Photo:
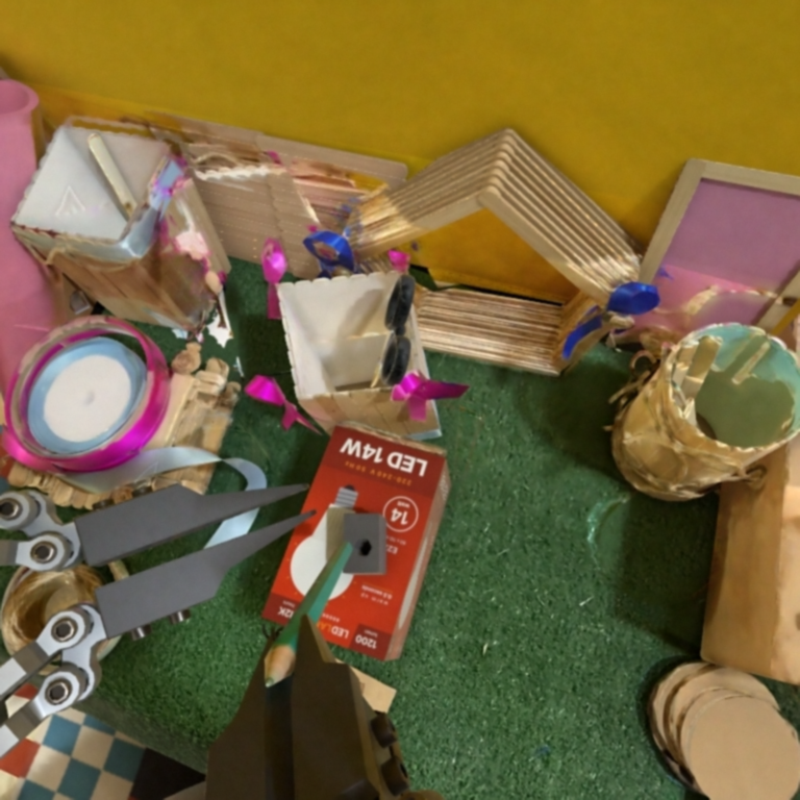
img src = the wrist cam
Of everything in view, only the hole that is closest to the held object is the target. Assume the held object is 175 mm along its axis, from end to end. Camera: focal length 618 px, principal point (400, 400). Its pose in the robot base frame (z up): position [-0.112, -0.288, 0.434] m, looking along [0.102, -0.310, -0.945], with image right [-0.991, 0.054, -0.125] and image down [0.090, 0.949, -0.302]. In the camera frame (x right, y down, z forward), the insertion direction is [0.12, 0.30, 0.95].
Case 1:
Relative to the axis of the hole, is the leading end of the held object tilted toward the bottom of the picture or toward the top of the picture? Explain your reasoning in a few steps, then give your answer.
Leading end at (344, 548)
50 mm back along its center line: (334, 567)
If it were straight, that would be at (318, 539)
The difference has a component of 28.4 px toward the bottom of the picture
At about 2.57 px/mm, that's 28.4 / 2.57 = 11.1 mm
Its rear end leans asin(11.1 / 50) = 13° that way, so its leading end points toward the top of the picture
=> Up
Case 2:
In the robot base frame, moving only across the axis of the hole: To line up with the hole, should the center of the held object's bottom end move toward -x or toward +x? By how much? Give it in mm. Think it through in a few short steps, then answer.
Move to the right ≈ 2.8 mm, along [-1.00, 0.05, 0.00]
Move toward the bottom of the picture ≈ -2.9 mm, along [0.05, 1.00, 0.00]
x: 2.8 × -1.0 + -2.9 × 0.05 = -2.9 mm
=> 2.9 mm -x
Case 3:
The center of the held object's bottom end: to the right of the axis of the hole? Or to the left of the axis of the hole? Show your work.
Leading end at (344, 548), hole at (362, 547)
Gap along the axis ≈ 31.8 mm
Pushed straight in, it lands at (357, 553)
Its miss has a component of 5.2 px to the left
Scale that way ≈ 1.87 px/mm
Offset = 5.2 / 1.87 = 2.8 mm
=> Left
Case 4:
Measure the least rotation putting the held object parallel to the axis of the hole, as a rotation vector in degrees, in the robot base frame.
[13, 6, 0]
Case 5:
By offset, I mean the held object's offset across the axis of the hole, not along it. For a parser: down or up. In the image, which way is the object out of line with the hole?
down
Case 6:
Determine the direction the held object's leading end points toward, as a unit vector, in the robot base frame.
[0.11, -0.23, -0.97]
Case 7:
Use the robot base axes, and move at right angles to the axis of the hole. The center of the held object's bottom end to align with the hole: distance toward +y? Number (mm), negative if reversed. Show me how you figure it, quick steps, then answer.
Move to the right ≈ 2.8 mm, along [-1.00, 0.05, 0.00]
Move toward the bottom of the picture ≈ -2.9 mm, along [0.05, 1.00, 0.00]
y: 2.8 × 0.05 + -2.9 × 1.0 = -2.8 mm
=> -2.8
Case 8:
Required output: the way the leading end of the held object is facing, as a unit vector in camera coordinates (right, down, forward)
[0.00, 0.09, 1.00]
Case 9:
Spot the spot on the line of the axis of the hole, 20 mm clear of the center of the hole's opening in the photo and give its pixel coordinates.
(355, 544)
